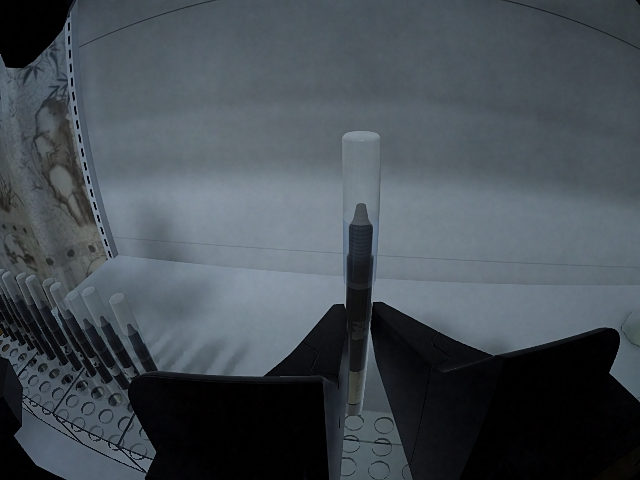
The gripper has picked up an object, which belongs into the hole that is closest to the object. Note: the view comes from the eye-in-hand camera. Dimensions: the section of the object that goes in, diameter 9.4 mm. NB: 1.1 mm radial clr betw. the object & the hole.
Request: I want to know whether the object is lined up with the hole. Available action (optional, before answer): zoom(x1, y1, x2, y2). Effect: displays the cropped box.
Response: zoom(270, 340, 410, 480)
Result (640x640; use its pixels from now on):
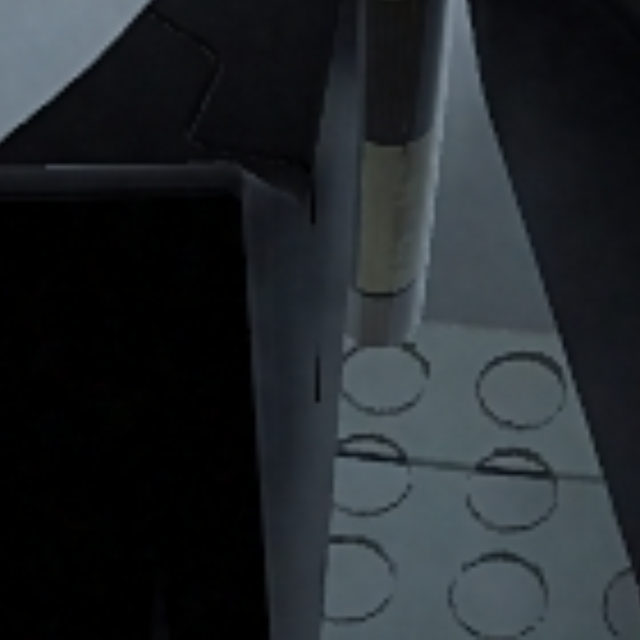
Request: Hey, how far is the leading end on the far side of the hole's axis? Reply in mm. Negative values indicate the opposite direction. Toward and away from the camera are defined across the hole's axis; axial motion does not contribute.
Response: +4
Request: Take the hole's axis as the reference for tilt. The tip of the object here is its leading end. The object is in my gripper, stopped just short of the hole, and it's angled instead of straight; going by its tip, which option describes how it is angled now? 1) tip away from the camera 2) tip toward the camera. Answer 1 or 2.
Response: 1
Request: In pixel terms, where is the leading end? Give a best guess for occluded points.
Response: (377, 315)
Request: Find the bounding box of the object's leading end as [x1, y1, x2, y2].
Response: [334, 279, 420, 352]
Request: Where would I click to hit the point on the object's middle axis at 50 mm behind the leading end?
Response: (394, 47)
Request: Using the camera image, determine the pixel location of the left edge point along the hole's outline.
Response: (319, 469)
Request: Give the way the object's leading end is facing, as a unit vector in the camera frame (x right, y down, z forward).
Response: [0.05, 0.85, 0.52]
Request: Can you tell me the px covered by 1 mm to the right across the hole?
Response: 7.9
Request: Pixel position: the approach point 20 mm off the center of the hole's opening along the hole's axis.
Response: (371, 403)
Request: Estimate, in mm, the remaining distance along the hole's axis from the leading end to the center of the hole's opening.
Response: 34 mm
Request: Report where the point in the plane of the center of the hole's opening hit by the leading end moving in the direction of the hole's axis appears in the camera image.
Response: (366, 445)
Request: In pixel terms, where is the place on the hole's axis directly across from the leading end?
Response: (376, 346)
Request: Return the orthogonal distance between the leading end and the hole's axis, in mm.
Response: 4 mm
